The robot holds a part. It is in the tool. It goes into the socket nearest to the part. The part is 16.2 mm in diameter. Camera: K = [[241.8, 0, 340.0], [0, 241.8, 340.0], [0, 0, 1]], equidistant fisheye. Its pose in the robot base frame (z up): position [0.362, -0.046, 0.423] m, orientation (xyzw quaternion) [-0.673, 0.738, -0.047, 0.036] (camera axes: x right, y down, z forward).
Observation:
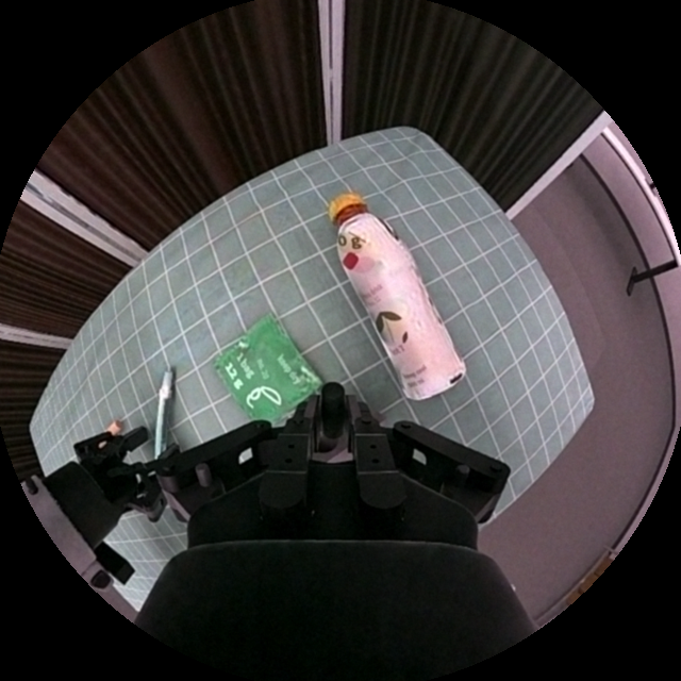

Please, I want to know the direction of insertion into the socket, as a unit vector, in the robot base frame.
[-0.85, 0.06, -0.53]
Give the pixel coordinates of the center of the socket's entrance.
[323, 441]
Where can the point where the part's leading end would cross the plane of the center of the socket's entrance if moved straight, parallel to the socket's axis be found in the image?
[333, 441]
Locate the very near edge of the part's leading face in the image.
[334, 439]
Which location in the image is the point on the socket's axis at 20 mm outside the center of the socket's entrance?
[321, 423]
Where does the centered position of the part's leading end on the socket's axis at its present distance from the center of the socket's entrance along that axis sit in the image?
[322, 429]
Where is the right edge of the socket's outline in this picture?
[338, 440]
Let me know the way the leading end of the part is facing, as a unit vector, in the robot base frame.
[-0.74, 0.08, -0.66]
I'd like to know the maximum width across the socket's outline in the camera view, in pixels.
30
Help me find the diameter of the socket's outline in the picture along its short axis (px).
22
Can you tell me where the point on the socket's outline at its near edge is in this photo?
[323, 453]
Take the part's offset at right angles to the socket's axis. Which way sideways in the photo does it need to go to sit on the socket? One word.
left
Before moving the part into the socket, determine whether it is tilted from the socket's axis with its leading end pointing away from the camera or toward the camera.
Away
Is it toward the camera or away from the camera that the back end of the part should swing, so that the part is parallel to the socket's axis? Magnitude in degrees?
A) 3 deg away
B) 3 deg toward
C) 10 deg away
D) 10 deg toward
C
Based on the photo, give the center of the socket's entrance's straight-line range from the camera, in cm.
18.5 cm
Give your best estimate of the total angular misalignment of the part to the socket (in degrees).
10
